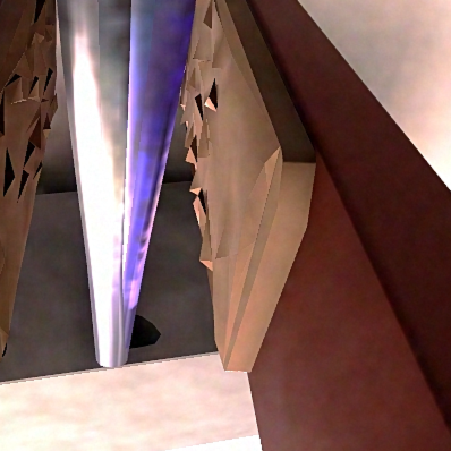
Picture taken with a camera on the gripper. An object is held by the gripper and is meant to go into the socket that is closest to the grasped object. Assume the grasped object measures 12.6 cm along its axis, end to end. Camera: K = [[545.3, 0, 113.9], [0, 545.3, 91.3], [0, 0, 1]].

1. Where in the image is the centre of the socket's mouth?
(127, 329)
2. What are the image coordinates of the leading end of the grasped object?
(111, 360)
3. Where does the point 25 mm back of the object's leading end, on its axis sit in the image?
(114, 274)
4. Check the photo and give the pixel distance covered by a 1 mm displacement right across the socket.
4.8
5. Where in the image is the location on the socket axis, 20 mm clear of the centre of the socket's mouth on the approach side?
(131, 263)
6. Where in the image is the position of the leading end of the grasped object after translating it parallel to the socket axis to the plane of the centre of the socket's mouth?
(111, 365)
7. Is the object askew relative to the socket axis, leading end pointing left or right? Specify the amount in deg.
1° right
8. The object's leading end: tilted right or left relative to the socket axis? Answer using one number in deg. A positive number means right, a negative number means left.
+1
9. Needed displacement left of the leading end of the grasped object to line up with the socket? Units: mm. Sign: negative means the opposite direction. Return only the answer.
-2.7
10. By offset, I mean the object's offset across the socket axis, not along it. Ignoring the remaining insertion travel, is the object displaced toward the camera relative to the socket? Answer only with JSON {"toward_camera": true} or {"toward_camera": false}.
{"toward_camera": true}
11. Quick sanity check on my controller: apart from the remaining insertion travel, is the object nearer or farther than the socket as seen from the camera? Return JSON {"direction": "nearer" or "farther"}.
{"direction": "nearer"}
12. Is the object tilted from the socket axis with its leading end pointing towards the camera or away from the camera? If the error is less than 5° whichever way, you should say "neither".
neither
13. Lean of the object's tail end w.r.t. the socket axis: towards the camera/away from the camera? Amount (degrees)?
1° towards
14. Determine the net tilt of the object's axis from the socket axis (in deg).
1
